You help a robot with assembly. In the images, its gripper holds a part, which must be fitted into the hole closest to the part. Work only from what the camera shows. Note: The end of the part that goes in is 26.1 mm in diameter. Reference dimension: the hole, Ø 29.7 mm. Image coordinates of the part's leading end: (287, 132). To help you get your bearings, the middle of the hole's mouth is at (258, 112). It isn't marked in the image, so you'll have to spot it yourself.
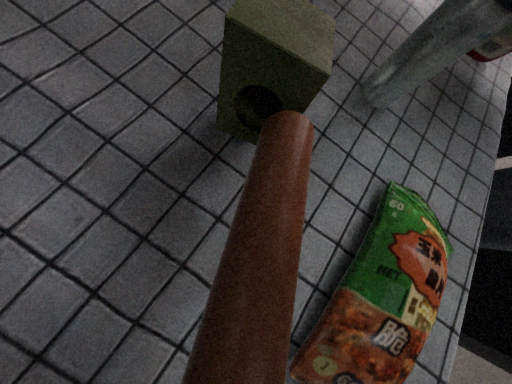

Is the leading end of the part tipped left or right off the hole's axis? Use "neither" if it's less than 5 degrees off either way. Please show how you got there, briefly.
Leading end at (287, 132)
50 mm back along its center line: (265, 229)
If it were straight, that would be at (265, 228)
The difference has a component of 0.7 px right
At about 2.66 px/mm, that's 0.7 / 2.66 = 0.3 mm
Its tail end leans asin(0.3 / 50) = 0° that way
So: neither
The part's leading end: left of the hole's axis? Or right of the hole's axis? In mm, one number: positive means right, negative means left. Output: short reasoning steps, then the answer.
Leading end at (287, 132), hole at (258, 112)
Gap along the axis ≈ 15.5 mm
Pushed straight in, it lands at (291, 112)
Its miss has a component of 32.5 px right
Scale that way ≈ 1.77 px/mm
Offset = 32.5 / 1.77 = 18.4 mm
So: 18.4
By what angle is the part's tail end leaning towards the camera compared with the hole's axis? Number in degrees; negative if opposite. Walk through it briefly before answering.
Leading end at (287, 132)
50 mm back along its center line: (265, 229)
If it were straight, that would be at (265, 228)
The difference has a component of 0.1 px closer to the camera
At about 0.7 px/mm, that's 0.1 / 0.7 = 0.1 mm
Its tail end leans asin(0.1 / 50) = 0° that way
So: 0
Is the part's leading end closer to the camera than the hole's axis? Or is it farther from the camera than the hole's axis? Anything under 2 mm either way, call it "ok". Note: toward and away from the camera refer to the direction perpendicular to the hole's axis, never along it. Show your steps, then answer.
Leading end at (287, 132), hole at (258, 112)
Gap along the axis ≈ 15.5 mm
Pushed straight in, it lands at (291, 112)
Its miss has a component of 10.0 px closer to the camera
Scale that way ≈ 1.58 px/mm
Offset = 10.0 / 1.58 = 6.3 mm
So: Closer
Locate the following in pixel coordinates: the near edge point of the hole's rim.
(262, 86)
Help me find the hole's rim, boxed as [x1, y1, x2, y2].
[233, 84, 283, 132]
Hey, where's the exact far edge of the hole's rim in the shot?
(254, 131)
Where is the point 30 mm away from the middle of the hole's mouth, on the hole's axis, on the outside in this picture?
(243, 151)
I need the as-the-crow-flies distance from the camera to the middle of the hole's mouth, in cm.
10.0 cm
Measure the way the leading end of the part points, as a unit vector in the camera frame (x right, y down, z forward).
[0.24, -0.88, 0.41]
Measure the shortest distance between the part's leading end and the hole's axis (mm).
19.5
